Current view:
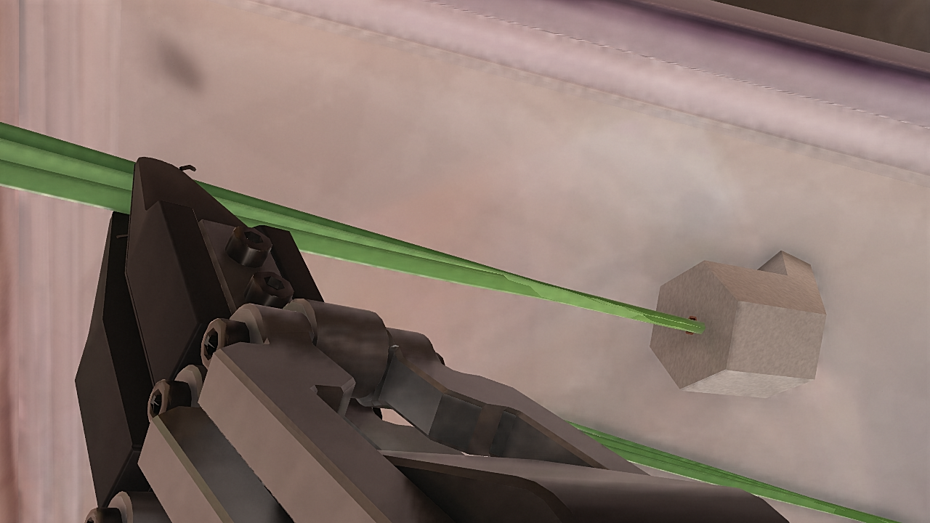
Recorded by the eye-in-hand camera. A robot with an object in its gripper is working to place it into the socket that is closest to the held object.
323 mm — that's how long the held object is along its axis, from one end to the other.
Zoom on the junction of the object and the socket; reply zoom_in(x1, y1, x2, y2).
zoom_in(630, 260, 740, 370)
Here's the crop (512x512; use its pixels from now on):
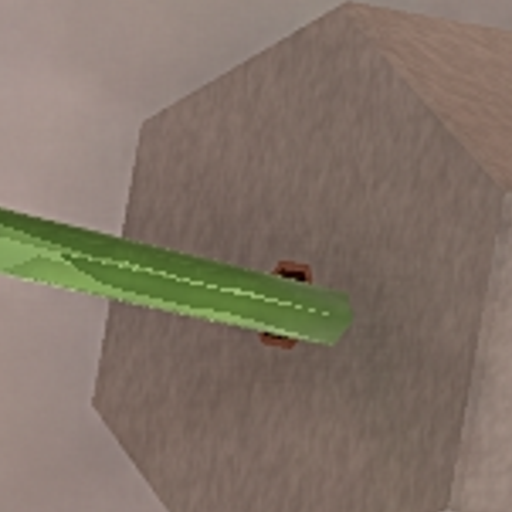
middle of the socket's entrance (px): (285, 305)
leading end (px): (337, 319)
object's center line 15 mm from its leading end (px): (185, 281)
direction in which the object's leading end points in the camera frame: [0.77, 0.20, 0.61]
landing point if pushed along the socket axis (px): (358, 322)
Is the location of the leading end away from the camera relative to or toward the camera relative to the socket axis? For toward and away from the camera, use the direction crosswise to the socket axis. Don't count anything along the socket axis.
toward
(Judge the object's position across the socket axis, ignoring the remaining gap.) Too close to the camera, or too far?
Too close.
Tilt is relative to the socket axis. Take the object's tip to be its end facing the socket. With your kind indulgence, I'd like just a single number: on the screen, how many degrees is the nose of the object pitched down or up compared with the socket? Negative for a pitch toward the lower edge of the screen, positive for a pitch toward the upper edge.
-4.0°
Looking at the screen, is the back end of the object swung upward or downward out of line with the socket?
upward
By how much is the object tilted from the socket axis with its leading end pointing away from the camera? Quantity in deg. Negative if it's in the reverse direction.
10.4
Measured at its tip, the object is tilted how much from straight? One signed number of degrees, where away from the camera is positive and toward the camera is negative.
+10.4°
